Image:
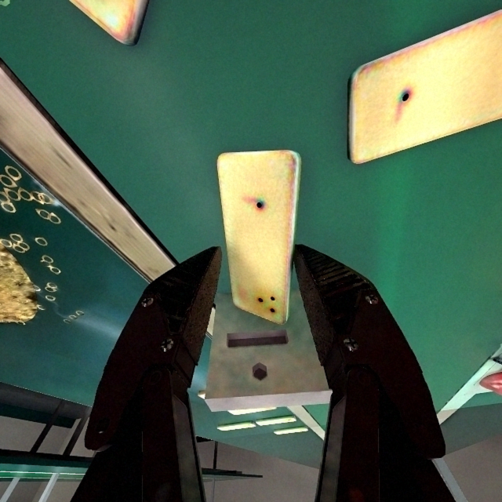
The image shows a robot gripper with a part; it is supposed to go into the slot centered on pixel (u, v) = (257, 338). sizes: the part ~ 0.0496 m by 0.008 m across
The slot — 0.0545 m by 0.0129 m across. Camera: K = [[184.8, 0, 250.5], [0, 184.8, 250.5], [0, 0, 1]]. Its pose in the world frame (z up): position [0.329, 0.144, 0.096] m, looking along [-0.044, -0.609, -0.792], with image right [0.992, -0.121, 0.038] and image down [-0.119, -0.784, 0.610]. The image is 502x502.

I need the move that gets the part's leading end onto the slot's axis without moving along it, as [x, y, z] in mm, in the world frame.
[-2.9, 0.2, 9.8]

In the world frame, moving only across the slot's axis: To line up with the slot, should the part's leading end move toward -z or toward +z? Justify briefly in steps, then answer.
Move to the right ≈ -2.4 mm, along [1.00, -0.09, 0.05]
Move further from the camera ≈ -10.0 mm, along [0.05, 0.00, -1.00]
z: -2.4 × 0.05 + -10.0 × -1.0 = 9.9 mm
So: +z

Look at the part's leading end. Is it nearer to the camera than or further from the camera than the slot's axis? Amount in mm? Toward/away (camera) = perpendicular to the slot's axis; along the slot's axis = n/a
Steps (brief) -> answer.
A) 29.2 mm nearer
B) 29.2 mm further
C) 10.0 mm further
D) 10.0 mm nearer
Leading end at (259, 313), slot at (257, 338)
Gap along the axis ≈ 23.6 mm
Pushed straight in, it lands at (259, 327)
Its miss has a component of 10.5 px further from the camera
Scale that way ≈ 1.05 px/mm
Offset = 10.5 / 1.05 = 10.0 mm
So: C

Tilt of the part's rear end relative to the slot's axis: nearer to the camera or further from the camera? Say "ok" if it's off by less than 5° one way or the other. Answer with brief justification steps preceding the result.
Leading end at (259, 313)
50 mm back along its center line: (258, 263)
If it were straight, that would be at (258, 270)
The difference has a component of 7.6 px further from the camera
At about 0.96 px/mm, that's 7.6 / 0.96 = 7.9 mm
Its rear end leans asin(7.9 / 50) = 9° that way, so its leading end points nearer to the camera
So: further

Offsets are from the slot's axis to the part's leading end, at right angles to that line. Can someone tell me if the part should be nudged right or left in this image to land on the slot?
It should be nudged left.

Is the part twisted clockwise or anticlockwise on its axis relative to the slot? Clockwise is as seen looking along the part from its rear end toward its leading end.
clockwise

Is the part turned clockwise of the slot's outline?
Yes.

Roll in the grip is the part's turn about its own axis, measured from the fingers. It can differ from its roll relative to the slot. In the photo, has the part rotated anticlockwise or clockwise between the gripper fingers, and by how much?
It has rotated 28° clockwise between the fingers.

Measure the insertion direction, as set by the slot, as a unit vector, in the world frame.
[-0.09, -1.00, 0.00]

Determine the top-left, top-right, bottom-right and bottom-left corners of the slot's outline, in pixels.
(227, 333), (286, 329), (289, 343), (226, 347)

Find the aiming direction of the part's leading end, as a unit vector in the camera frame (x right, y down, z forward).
[0.04, 0.88, 0.48]

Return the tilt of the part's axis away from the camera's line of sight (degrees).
43°
